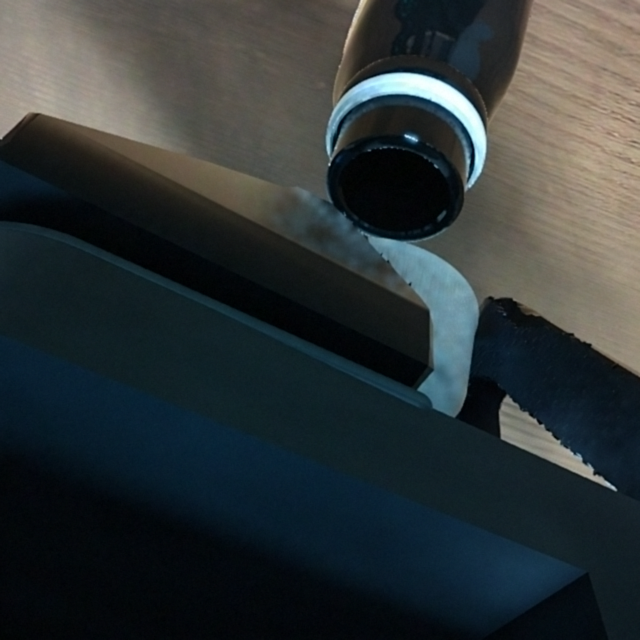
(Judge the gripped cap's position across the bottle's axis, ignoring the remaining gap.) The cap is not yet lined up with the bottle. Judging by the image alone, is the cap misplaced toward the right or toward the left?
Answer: Toward the right

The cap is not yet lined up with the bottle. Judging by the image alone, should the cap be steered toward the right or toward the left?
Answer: Toward the left

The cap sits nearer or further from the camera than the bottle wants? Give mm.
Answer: Further, 2 mm.
